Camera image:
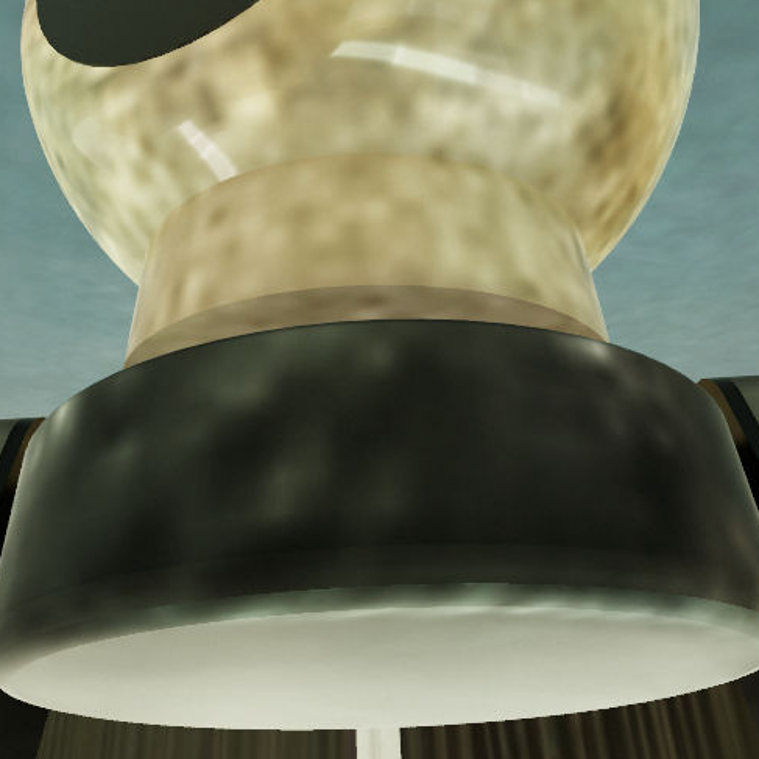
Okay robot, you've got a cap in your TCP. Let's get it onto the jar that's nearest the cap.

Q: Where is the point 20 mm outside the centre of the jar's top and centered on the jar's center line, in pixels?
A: x=374, y=586

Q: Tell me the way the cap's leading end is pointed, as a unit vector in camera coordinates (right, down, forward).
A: [-0.03, -0.79, 0.62]

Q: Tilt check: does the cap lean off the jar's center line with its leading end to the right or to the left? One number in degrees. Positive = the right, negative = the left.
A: -1

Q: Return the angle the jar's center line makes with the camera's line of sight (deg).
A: 71 degrees

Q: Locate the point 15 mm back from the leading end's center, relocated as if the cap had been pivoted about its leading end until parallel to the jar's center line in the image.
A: x=381, y=667

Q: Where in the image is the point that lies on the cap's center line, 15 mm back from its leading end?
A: x=384, y=665

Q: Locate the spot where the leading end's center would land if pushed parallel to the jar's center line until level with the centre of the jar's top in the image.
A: x=370, y=370

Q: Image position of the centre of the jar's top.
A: x=367, y=392

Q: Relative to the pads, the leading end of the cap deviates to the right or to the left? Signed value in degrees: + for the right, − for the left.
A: 0

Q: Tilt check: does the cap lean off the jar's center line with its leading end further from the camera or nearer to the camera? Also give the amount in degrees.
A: Further, 7 degrees

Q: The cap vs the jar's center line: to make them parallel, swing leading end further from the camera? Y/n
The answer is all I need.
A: No

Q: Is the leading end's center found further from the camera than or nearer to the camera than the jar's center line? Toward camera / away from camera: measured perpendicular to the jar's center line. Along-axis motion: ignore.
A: Nearer

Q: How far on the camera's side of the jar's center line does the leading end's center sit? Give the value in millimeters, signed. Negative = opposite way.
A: 7.2

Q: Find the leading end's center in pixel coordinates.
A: x=375, y=490
